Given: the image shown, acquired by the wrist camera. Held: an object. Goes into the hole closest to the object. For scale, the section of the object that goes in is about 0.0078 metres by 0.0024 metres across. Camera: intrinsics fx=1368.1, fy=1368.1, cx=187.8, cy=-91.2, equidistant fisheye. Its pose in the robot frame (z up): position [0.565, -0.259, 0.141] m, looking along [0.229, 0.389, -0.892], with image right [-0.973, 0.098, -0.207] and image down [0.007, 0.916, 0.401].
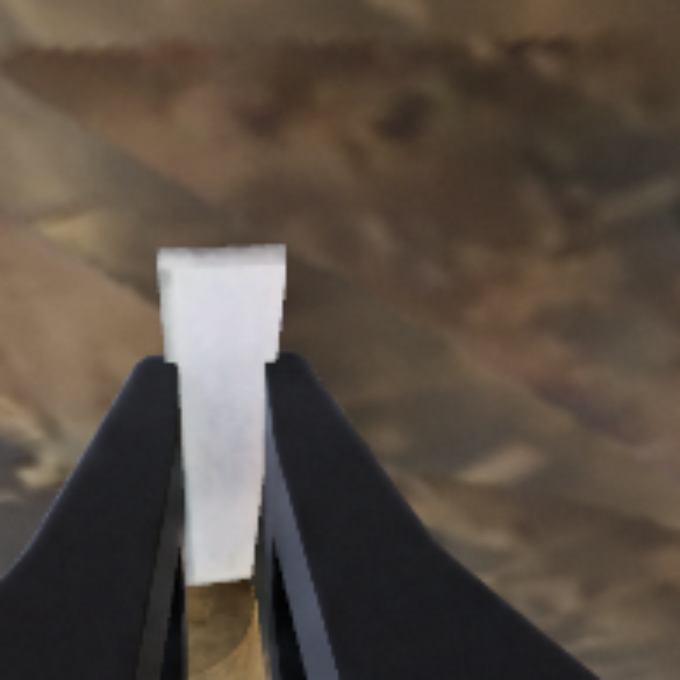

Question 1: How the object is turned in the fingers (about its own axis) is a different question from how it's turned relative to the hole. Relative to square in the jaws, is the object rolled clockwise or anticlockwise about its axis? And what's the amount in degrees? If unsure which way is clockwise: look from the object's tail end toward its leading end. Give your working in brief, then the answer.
Across its leading end, its midline runs from (186, 575) to (250, 576)
Square in the fingers, that would run from (186, 576) to (250, 575)
So it's rolled about 2° clockwise
=> Clockwise, 2°

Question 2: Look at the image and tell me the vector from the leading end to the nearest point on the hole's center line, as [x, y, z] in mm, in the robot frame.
[5.2, 0.0, 1.6]

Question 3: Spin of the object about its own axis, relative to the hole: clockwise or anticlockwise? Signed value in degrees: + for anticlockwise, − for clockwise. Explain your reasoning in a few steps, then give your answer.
Across its leading end, its midline runs from (186, 575) to (250, 576)
Matched to the hole, that would run from (186, 571) to (250, 580)
So it's rolled about 11° anticlockwise
=> 11

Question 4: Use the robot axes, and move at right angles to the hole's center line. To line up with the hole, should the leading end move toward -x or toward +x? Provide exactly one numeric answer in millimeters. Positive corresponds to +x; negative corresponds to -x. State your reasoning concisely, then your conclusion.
Move to the right ≈ -5.5 mm, along [-0.95, 0.00, -0.32]
Move away from the viewer ≈ 0.2 mm, along [0.32, 0.00, -0.95]
x: -5.5 × -0.95 + 0.2 × 0.32 = 5.3 mm
=> 5.3

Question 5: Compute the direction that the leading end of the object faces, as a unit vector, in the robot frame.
[0.09, 1.00, 0.01]

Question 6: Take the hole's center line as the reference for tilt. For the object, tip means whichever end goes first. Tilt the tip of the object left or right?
Right

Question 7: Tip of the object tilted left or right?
Left
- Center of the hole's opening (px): (162, 609)
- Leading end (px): (218, 576)
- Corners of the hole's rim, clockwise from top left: (122, 591), (211, 601), (204, 627), (113, 616)
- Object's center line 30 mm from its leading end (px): (219, 333)
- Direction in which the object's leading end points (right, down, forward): [0.01, 0.92, 0.40]

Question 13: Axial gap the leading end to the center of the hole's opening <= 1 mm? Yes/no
No
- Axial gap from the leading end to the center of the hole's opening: 3.9 mm
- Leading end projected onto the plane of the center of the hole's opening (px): (221, 601)
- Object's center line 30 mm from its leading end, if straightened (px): (185, 331)
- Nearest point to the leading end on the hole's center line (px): (157, 583)
